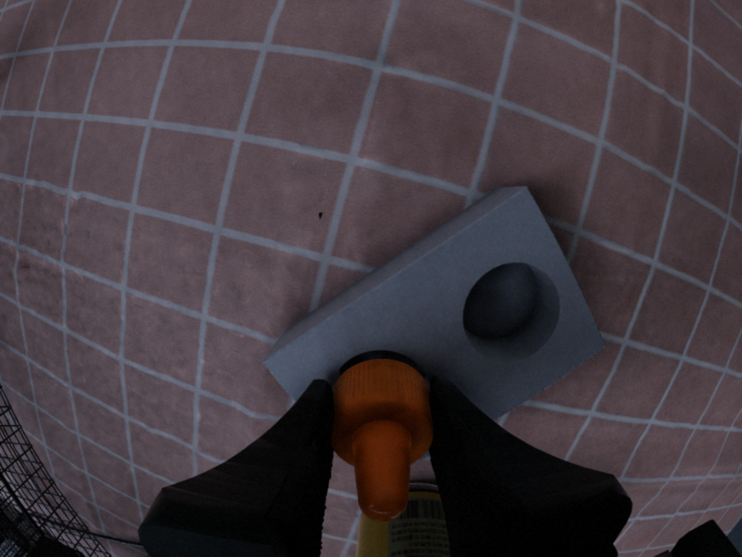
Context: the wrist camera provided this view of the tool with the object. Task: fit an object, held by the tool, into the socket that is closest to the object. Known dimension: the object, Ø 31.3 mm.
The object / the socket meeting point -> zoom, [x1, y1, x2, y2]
[260, 260, 530, 530]
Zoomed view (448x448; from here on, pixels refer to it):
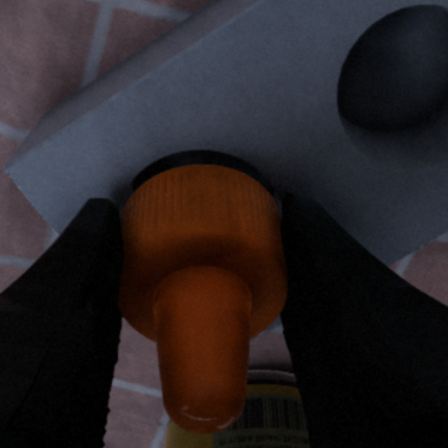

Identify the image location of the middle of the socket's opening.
x=200, y=224

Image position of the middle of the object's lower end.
x=200, y=229

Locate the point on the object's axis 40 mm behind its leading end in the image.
x=207, y=394

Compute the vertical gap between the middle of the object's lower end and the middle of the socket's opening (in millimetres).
2 mm

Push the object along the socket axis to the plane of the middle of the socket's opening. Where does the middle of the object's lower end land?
x=200, y=223

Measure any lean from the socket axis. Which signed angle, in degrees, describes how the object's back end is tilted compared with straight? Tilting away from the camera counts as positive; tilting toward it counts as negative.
+7.4°

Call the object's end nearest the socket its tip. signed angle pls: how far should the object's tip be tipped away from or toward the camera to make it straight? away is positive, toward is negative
+7.4°

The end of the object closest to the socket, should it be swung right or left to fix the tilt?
It should be swung right.

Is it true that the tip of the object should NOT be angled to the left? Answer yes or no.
yes

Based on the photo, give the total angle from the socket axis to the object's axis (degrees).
8.3°
